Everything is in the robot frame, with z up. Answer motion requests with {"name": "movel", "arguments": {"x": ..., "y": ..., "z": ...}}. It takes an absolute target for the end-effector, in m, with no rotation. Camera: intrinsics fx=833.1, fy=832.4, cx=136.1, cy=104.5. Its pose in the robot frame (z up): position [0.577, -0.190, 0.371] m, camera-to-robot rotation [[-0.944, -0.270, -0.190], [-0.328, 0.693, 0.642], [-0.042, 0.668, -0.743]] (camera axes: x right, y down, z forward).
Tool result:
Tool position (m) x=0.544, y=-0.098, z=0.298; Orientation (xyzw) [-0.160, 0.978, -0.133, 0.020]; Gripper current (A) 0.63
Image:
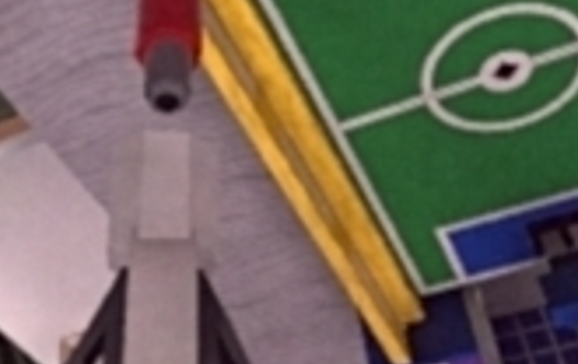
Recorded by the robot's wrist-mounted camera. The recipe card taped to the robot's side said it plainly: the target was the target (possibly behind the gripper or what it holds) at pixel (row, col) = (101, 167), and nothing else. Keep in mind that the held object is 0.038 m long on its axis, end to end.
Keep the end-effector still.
{"name": "movel", "arguments": {"x": 0.544, "y": -0.098, "z": 0.298}}
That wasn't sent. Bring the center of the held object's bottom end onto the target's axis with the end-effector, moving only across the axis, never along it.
{"name": "movel", "arguments": {"x": 0.543, "y": -0.095, "z": 0.298}}
